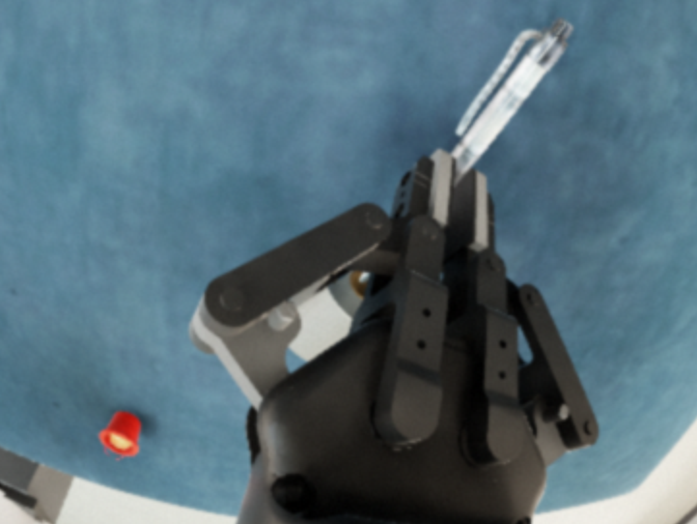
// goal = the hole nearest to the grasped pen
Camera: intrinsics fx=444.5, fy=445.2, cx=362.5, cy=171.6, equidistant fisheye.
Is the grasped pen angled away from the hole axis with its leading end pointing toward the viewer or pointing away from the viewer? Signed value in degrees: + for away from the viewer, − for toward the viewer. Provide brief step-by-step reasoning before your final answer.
Leading end at (362, 280)
50 mm back along its center line: (422, 208)
If it were straight, that would be at (435, 218)
The difference has a component of 2.1 px toward the viewer
At about 1.09 px/mm, that's 2.1 / 1.09 = 1.9 mm
Its tail end leans asin(1.9 / 50) = 2° that way, so its leading end points away from the viewer
Answer: 2
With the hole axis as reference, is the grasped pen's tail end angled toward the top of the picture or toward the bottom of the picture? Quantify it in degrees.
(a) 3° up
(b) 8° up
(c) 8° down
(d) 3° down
b
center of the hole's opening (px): (364, 285)
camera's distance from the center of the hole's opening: 21.2 cm
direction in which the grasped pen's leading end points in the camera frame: [-0.49, 0.72, 0.49]
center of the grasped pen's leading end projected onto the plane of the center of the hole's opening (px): (360, 281)
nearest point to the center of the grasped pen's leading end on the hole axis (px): (366, 284)
